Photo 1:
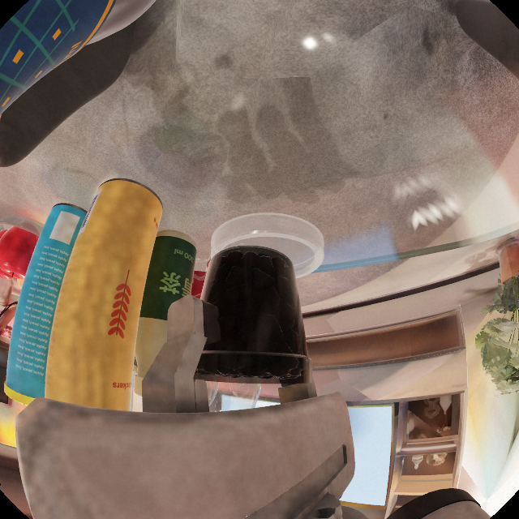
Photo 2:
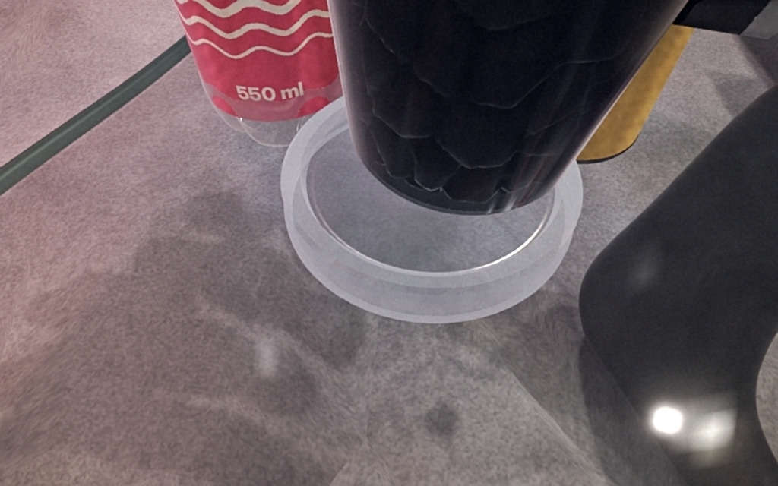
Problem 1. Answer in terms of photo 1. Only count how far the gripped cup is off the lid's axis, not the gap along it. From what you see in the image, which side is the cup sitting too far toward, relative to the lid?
The left
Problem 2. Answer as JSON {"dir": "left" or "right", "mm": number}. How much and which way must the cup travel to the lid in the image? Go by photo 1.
{"dir": "right", "mm": 9.6}
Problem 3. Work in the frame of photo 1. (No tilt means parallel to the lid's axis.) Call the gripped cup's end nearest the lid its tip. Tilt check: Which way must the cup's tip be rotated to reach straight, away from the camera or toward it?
The tip must be rotated 3.8° toward the camera.
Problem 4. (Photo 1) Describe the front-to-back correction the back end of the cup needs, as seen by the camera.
Leaning away from the camera
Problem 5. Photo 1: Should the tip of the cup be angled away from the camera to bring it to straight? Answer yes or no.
no
